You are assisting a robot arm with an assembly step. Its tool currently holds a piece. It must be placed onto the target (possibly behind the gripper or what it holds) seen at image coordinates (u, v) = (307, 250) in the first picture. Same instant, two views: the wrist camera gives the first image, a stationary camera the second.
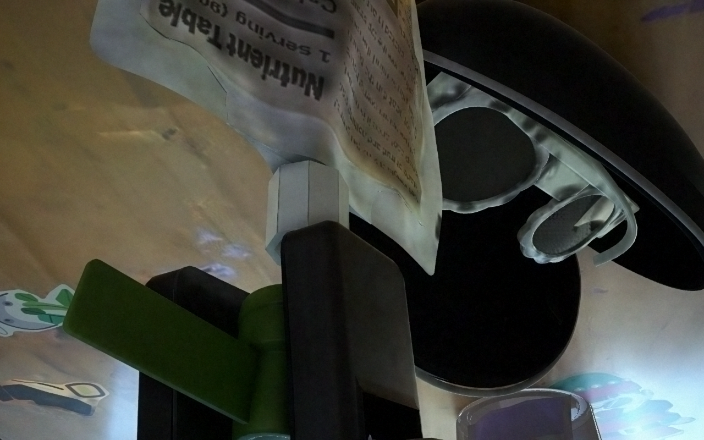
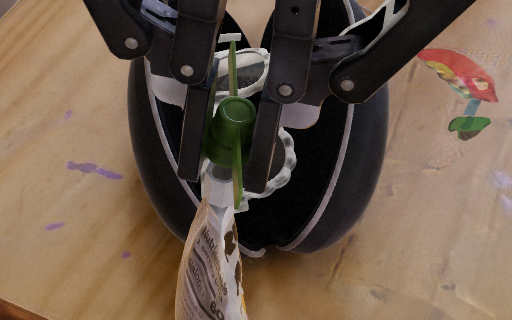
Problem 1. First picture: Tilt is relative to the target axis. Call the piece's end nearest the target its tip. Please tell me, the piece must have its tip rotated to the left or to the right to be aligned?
To the left.

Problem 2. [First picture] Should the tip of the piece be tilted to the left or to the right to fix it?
The tip should be tilted to the left.

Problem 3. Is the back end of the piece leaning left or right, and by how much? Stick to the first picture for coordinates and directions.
Left, 9°

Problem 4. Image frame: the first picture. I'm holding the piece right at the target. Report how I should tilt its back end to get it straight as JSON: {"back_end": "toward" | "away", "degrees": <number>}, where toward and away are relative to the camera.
{"back_end": "away", "degrees": 2}

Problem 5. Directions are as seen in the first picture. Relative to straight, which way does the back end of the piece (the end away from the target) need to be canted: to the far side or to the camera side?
Far side

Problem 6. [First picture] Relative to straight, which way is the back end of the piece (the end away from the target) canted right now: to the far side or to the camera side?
Camera side

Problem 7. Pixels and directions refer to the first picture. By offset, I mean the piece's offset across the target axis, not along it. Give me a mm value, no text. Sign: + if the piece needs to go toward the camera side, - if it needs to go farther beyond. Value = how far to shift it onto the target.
0.7

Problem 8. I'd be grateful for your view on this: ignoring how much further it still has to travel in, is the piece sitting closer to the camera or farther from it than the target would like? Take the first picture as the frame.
farther

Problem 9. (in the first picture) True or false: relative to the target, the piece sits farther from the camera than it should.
True
